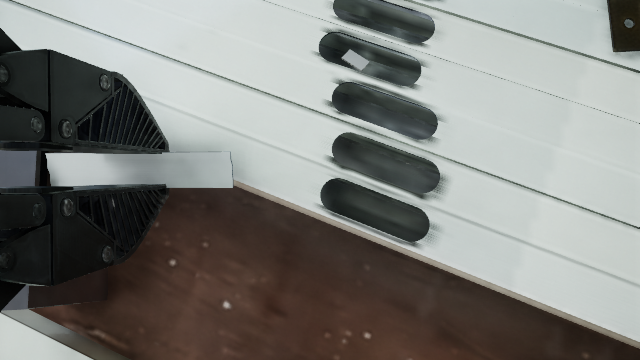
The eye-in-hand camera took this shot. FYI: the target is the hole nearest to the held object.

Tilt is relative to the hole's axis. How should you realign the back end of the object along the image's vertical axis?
Tilt it up
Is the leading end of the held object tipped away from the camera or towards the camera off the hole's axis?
Away
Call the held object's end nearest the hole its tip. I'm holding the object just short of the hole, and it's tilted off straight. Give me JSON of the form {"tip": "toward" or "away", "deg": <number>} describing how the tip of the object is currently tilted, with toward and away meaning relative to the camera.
{"tip": "away", "deg": 2}
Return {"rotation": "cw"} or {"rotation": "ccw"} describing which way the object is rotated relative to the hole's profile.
{"rotation": "ccw"}
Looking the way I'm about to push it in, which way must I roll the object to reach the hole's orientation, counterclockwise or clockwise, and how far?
Clockwise, 26°.
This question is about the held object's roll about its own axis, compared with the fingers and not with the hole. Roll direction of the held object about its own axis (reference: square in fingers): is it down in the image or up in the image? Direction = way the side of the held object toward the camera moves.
Down
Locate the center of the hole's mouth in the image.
[43, 170]
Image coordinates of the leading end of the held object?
[48, 170]
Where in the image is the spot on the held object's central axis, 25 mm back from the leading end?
[107, 170]
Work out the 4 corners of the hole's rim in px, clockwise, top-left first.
[41, 147], [48, 150], [46, 192], [39, 190]
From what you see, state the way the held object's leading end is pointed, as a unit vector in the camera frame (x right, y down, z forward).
[-0.99, 0.00, 0.12]
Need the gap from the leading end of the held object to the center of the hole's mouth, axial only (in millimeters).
2.0
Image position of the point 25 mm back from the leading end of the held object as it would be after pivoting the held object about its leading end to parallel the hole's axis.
[108, 165]
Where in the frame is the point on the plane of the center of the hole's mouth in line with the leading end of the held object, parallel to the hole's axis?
[44, 170]
